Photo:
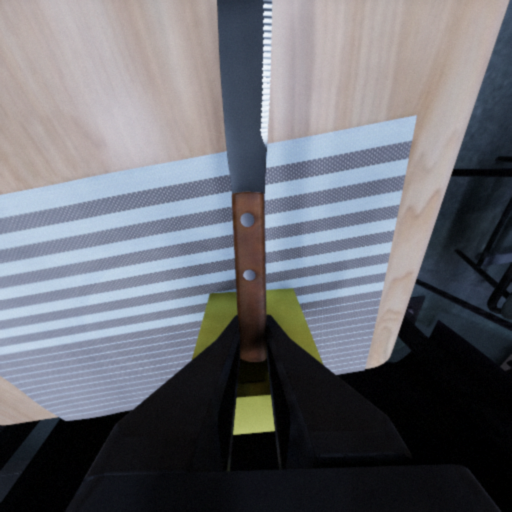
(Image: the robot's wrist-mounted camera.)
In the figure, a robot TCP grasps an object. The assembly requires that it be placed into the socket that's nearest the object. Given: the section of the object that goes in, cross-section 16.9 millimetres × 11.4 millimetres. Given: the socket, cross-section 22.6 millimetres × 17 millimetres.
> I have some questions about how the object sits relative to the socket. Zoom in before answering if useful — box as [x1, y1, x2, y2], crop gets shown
[190, 260, 320, 390]
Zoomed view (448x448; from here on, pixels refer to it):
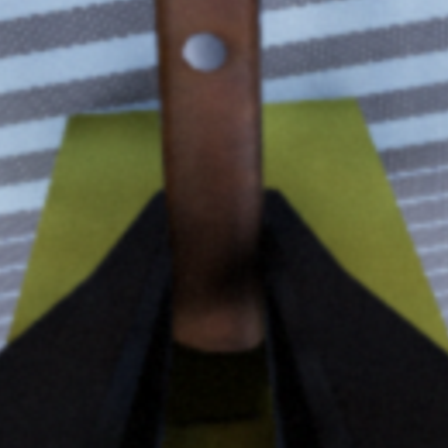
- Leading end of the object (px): (218, 328)
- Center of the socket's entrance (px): (213, 371)
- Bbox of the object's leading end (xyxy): [180, 302, 255, 357]
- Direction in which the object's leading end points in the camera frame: [0.02, 0.92, 0.39]
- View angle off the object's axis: 38°
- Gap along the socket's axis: 2.5 mm
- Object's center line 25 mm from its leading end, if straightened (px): (212, 235)
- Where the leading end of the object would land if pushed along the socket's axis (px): (218, 336)
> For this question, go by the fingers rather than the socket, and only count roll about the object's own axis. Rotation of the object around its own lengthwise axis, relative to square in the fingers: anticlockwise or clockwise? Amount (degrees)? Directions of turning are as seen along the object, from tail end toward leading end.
7° clockwise
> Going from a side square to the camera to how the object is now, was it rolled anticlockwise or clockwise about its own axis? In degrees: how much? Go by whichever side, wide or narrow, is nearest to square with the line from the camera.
8° clockwise
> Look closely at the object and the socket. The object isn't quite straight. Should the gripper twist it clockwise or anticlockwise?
anticlockwise
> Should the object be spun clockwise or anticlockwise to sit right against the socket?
anticlockwise
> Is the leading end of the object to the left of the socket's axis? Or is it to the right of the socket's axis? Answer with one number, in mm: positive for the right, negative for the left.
1.5
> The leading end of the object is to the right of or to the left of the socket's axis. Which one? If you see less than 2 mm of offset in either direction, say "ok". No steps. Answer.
ok
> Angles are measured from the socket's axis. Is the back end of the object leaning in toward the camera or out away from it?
away
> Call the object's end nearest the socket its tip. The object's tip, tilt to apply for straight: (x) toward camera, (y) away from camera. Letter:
y
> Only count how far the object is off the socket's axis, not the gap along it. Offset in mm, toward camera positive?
-6.3 mm
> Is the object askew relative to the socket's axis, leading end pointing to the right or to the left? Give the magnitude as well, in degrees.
1° left
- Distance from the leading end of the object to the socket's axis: 6.5 mm
